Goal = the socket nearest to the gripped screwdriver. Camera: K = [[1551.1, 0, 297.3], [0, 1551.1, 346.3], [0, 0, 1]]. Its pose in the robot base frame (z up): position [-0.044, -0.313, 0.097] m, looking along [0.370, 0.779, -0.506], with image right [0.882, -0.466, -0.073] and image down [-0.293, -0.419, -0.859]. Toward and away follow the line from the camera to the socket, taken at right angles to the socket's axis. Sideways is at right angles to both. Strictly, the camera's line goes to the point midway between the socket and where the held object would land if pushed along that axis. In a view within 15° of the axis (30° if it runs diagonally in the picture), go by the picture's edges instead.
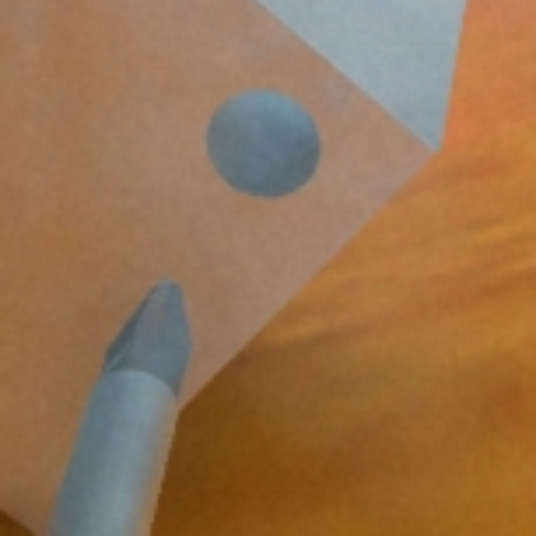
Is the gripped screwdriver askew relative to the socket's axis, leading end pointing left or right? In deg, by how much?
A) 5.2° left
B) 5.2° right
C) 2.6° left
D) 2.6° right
A

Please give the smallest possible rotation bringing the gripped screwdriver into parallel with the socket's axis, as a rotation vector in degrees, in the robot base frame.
[-5, 4, -3]

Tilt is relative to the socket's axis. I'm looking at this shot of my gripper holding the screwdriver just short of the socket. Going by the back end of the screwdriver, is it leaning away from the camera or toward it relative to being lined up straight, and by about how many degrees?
Away from the camera, 4.4°

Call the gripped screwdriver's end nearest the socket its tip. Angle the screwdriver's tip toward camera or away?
away

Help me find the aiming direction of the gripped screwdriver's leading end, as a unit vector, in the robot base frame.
[0.55, 0.83, 0.11]

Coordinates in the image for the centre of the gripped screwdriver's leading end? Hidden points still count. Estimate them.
[167, 285]

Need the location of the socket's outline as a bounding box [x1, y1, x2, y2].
[206, 89, 320, 198]

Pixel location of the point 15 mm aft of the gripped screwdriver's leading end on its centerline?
[127, 425]

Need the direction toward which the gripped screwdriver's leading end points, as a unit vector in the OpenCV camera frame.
[0.09, -0.60, 0.79]

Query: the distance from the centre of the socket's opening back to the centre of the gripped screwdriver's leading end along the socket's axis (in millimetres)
26 mm

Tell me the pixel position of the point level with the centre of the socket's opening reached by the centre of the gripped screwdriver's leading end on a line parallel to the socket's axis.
[234, 136]

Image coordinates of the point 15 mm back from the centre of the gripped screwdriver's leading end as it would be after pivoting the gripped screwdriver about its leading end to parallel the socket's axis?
[112, 403]

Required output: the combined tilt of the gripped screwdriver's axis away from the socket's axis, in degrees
6.8°
